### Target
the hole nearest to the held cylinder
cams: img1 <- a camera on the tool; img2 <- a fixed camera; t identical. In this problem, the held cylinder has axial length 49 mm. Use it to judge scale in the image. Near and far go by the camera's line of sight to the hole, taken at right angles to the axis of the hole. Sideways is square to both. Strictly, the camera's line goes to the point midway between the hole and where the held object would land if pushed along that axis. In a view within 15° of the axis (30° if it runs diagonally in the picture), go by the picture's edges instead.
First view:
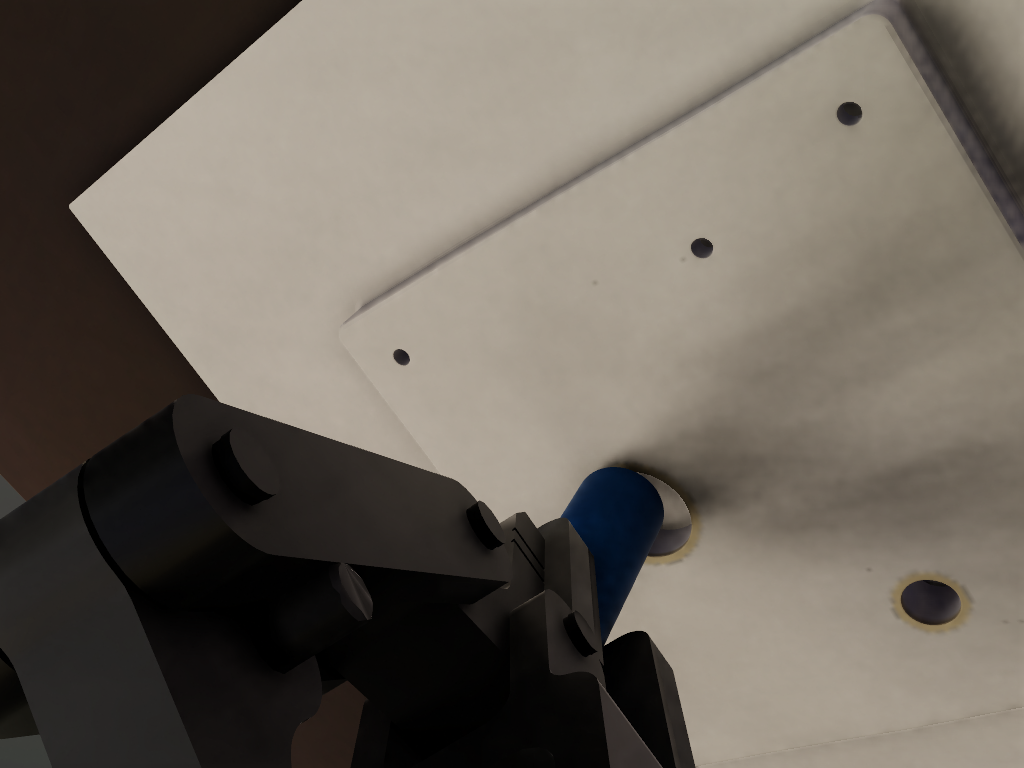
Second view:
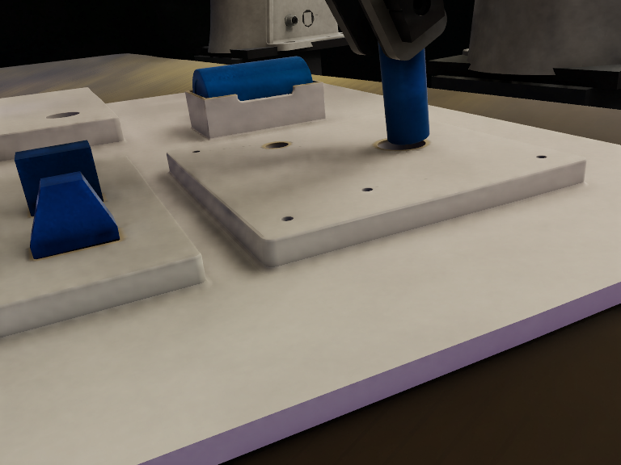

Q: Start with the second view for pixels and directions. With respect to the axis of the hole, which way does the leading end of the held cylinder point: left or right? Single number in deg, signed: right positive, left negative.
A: 4
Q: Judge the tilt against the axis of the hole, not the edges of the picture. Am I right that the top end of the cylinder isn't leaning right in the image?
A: Yes
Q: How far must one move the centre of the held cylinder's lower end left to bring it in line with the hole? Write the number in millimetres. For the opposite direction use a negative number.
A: 3
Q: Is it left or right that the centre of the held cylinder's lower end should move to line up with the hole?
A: left
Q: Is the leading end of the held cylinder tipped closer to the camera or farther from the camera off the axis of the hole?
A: farther
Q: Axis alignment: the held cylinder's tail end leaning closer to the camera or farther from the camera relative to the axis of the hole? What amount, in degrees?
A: 6 degrees closer
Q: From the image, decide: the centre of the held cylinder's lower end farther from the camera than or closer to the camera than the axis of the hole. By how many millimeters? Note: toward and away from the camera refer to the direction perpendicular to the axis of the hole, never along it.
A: 3 mm closer
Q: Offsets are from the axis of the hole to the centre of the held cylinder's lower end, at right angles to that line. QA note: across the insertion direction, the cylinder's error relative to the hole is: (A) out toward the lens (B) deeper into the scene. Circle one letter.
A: A
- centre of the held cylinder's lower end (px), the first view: (620, 505)
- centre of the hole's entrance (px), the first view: (641, 515)
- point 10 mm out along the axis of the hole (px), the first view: (621, 549)
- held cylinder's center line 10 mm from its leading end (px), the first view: (604, 536)
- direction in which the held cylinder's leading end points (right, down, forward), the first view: [0.35, -0.42, 0.84]
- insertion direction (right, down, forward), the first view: [0.41, -0.49, 0.77]
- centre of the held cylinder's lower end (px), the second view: (408, 138)
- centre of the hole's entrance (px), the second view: (401, 143)
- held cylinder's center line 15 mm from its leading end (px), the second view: (405, 98)
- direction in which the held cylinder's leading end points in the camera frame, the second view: [0.16, 0.87, 0.46]
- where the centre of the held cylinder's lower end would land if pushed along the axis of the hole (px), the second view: (408, 145)
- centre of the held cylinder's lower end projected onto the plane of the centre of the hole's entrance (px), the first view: (626, 496)
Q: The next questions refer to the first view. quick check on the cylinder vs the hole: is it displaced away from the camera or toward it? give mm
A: toward the camera, 2 mm
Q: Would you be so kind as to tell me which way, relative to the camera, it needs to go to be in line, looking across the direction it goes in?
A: Away from the camera
